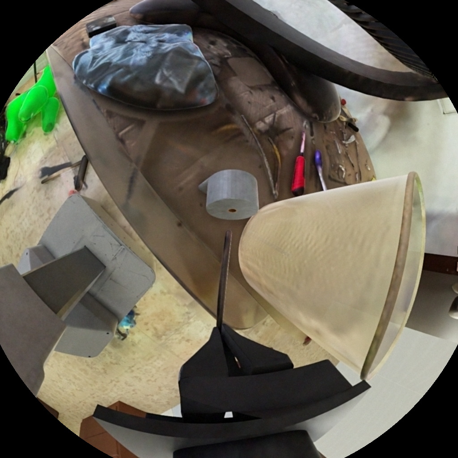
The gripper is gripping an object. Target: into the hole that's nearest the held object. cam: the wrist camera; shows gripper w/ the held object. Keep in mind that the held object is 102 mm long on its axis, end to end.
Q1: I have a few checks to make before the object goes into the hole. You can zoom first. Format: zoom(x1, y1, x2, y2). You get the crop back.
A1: zoom(180, 200, 280, 300)
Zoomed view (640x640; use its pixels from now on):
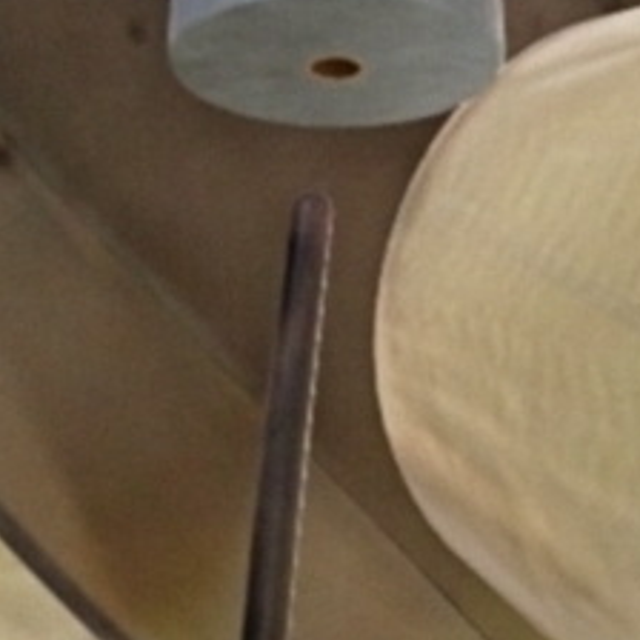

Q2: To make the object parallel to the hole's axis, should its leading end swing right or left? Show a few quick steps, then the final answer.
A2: Leading end at (313, 190)
50 mm back along its center line: (275, 596)
If it were straight, that would be at (307, 617)
The difference has a component of 34.3 px left
At about 8.56 px/mm, that's 34.3 / 8.56 = 4.0 mm
Its rear end leans asin(4.0 / 50) = 5° that way, so its leading end points right
Answer: Left

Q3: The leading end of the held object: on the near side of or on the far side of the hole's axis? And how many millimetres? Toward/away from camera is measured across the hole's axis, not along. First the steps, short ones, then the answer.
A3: Leading end at (313, 190), hole at (335, 68)
Gap along the axis ≈ 15.2 mm
Pushed straight in, it lands at (315, 73)
Its miss has a component of 5.2 px to the far side
Scale that way ≈ 3.24 px/mm
Offset = 5.2 / 3.24 = 1.6 mm
Answer: 1.6 mm to the far side

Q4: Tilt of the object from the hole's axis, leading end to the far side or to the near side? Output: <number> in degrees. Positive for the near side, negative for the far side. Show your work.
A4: If it were straight, the object would be seen about 72° from end-on
It's seen about 87° from end-on
Its rear end leans 87 - 72 = 15° to the far side, so its leading end points to the near side
Answer: 15
